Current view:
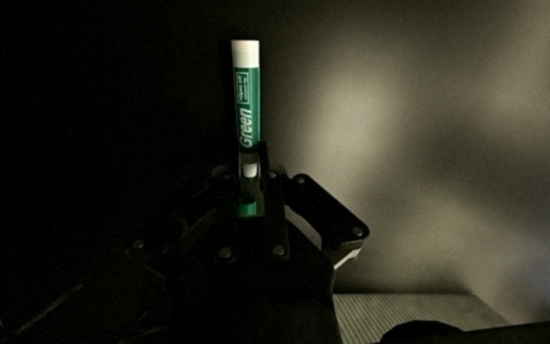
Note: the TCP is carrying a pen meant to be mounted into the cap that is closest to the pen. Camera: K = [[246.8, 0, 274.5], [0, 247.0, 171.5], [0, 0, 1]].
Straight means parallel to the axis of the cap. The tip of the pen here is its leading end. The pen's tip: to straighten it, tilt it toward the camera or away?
Toward, by 4.5°.
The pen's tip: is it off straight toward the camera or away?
Away, by 4.5°.
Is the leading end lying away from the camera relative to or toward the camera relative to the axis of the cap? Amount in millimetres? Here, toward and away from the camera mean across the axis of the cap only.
Away, 3 mm
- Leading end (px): (250, 181)
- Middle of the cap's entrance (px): (246, 200)
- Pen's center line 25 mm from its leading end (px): (249, 155)
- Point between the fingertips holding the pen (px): (249, 150)
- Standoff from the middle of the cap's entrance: 17 mm
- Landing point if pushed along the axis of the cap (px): (250, 198)
